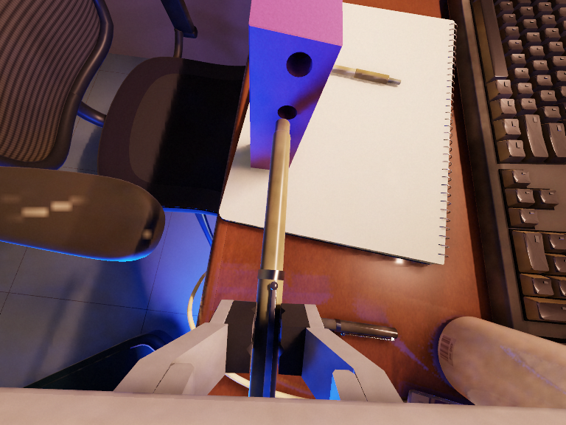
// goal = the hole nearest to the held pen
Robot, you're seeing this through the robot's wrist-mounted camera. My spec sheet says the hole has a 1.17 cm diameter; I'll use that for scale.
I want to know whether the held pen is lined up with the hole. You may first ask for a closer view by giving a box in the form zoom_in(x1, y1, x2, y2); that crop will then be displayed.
zoom_in(240, 80, 340, 180)
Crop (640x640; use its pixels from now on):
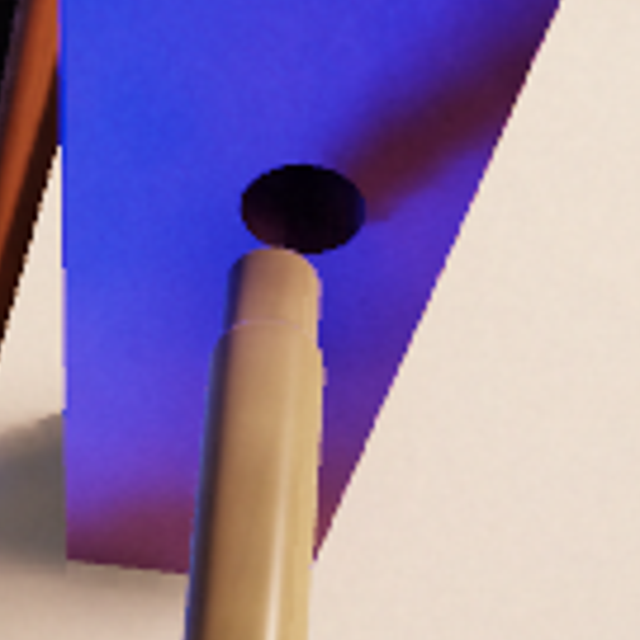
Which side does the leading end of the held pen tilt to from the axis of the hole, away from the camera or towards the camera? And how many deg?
away, 7°
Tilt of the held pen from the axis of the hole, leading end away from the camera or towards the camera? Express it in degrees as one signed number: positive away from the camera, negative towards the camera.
7
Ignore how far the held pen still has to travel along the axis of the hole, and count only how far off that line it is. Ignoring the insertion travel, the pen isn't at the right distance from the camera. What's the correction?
Bring it closer to the camera.
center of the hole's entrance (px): [302, 211]
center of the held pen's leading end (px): [272, 280]
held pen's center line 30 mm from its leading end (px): [252, 550]
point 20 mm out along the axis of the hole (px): [290, 403]
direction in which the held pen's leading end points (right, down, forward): [0.06, -0.94, 0.34]
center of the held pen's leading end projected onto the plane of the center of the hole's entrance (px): [275, 239]
